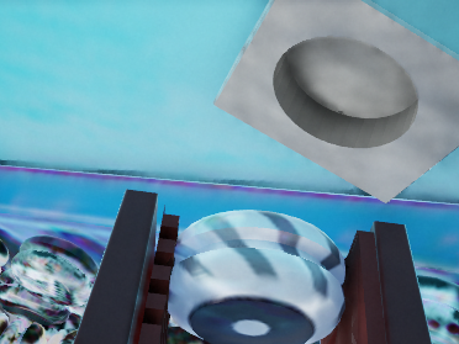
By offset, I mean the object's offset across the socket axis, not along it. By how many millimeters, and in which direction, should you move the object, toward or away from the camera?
2.7 mm away from the camera

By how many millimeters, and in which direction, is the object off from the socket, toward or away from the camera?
2.7 mm toward the camera

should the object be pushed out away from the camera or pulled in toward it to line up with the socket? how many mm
pushed out away from the camera, 2.7 mm

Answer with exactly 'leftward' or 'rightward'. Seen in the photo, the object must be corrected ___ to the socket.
rightward

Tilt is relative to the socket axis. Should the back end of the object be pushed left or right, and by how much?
Left, 15°

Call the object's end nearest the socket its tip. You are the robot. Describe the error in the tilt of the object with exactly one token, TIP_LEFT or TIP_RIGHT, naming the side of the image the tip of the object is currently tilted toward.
TIP_LEFT

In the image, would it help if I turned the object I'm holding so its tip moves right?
Yes

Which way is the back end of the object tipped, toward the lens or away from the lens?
Toward the lens

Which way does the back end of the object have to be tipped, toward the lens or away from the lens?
Away from the lens
